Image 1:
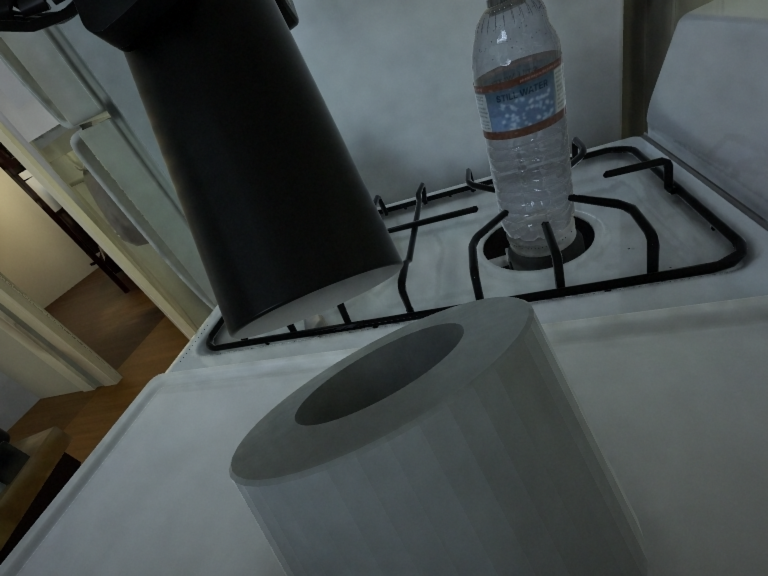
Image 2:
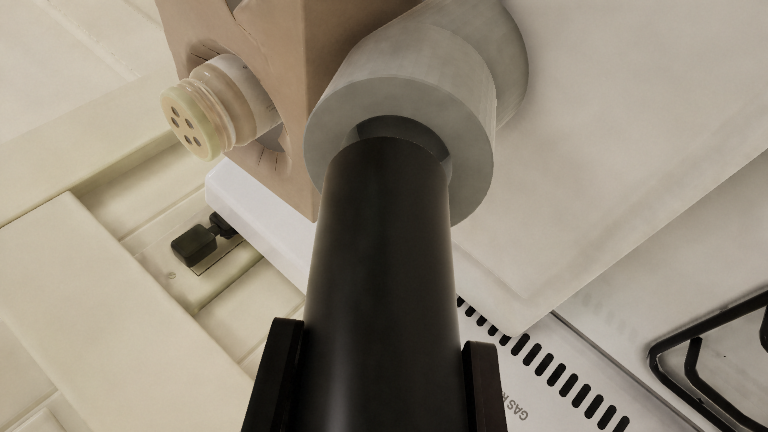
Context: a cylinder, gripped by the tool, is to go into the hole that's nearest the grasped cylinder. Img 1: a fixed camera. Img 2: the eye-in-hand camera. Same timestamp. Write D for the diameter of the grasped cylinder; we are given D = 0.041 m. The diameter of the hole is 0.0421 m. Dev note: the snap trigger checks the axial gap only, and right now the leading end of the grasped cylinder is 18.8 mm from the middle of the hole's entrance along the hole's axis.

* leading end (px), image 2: (385, 186)
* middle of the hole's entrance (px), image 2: (394, 166)
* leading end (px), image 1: (322, 303)
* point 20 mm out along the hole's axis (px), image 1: (338, 290)
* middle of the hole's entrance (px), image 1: (379, 367)
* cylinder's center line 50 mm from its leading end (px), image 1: (241, 115)
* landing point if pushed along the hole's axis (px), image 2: (395, 155)
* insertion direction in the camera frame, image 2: [0.19, -0.64, 0.74]
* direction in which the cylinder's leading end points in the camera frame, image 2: [0.03, -0.68, 0.73]
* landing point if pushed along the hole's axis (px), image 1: (361, 376)
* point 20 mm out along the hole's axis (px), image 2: (384, 199)
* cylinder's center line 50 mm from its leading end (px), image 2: (379, 310)
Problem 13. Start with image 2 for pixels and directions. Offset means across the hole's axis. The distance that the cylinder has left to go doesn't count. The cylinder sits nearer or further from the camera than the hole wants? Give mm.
Nearer, 4.6 mm.
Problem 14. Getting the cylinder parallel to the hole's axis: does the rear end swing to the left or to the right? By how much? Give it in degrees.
left, 9°
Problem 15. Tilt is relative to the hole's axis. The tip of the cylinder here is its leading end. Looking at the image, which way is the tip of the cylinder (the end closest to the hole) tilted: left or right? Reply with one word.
left
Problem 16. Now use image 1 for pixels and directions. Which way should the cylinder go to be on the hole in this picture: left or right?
right
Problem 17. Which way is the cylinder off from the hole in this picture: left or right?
left
